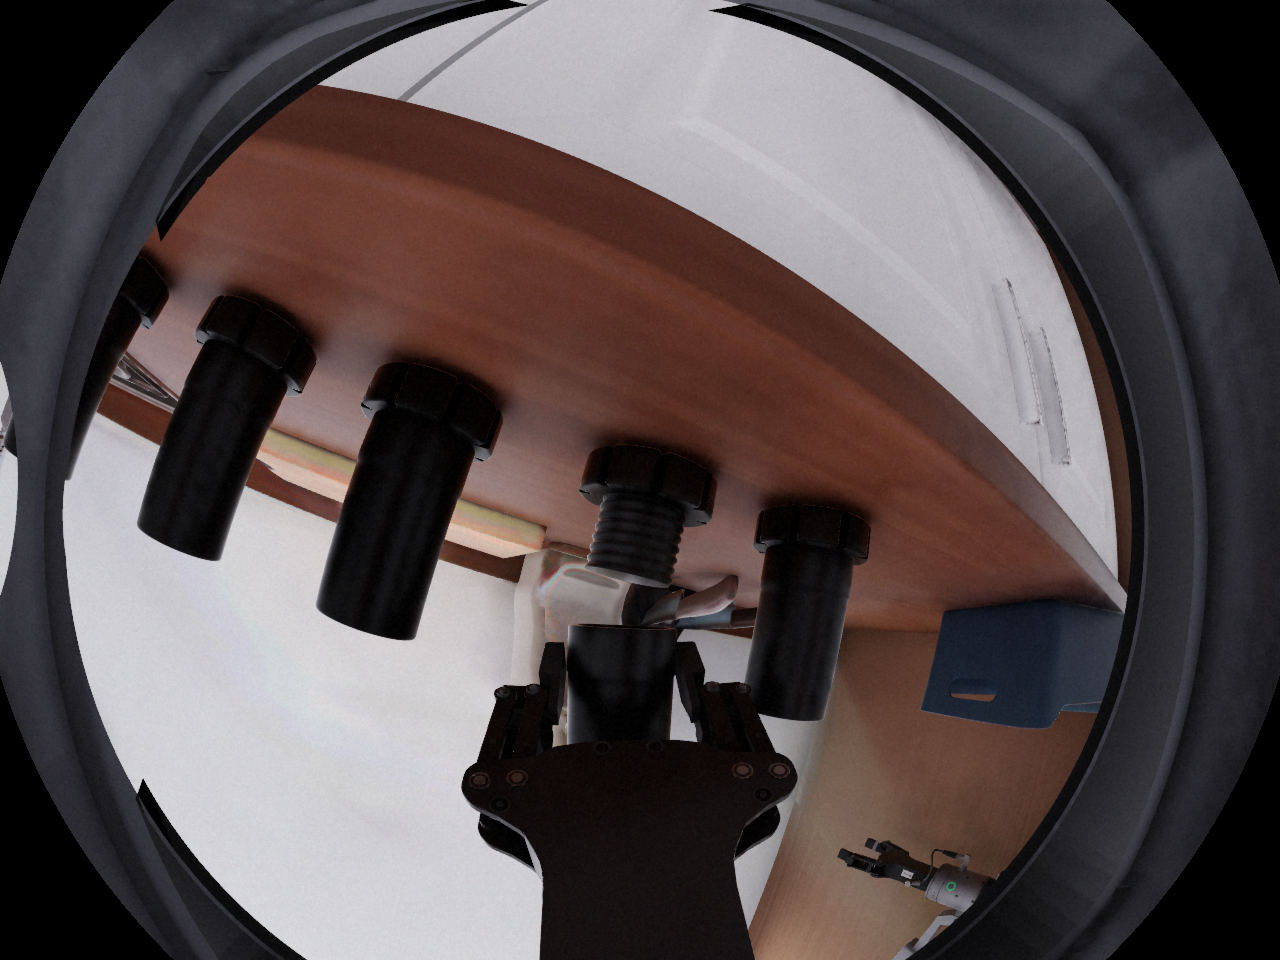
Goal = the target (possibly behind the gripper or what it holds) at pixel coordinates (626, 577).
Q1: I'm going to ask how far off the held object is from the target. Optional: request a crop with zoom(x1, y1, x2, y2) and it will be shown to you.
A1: zoom(490, 540, 730, 780)
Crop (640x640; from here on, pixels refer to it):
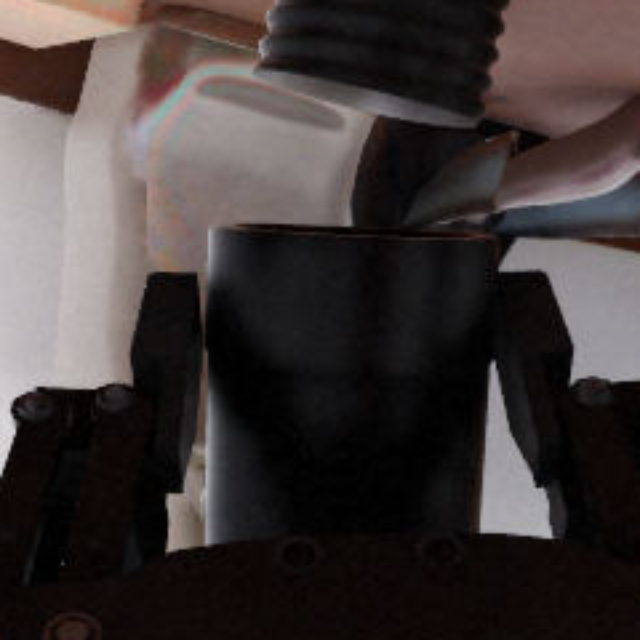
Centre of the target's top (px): [364, 101]
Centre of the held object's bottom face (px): [354, 230]
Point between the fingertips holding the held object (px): [349, 324]
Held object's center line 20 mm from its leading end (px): [349, 361]
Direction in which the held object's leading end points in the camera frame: [0.04, -0.96, 0.28]
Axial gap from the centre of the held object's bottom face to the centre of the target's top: 0.0193 m
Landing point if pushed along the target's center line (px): [383, 106]
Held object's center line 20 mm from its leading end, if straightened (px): [324, 358]

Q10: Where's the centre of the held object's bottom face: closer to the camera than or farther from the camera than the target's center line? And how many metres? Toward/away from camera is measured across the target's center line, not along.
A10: Hard to tell from this view: somewhere between 0.0060 m closer and 0.0120 m farther. I'd look again from closer, or from another side.

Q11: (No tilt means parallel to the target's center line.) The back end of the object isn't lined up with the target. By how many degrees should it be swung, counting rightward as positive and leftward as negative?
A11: -11°

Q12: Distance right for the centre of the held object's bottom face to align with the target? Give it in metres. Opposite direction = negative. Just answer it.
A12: -0.0030

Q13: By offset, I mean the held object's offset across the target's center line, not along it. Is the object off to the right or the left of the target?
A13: It's off to the right.
